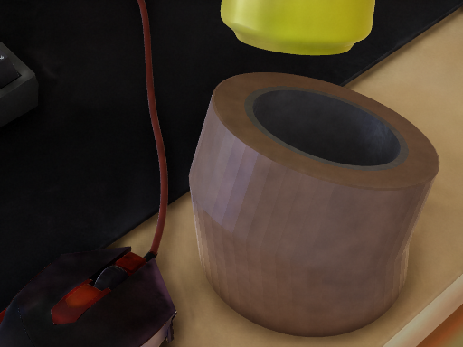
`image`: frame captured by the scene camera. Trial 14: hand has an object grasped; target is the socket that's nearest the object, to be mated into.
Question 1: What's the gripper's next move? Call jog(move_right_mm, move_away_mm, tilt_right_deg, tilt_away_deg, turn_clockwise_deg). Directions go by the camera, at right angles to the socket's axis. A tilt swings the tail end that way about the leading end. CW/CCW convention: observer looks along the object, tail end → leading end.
jog(25.8, -13.3, 10, -7, 0)
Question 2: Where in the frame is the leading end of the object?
x=292, y=42
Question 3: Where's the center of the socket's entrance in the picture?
x=326, y=126
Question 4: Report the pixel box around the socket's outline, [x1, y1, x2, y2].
[252, 90, 400, 165]
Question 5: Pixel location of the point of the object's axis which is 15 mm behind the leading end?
x=297, y=8
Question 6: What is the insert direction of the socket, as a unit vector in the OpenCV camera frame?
[-0.27, 0.85, 0.45]
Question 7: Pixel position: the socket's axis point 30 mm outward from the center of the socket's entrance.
x=348, y=64
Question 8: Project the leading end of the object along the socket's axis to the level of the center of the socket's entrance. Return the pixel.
x=275, y=96
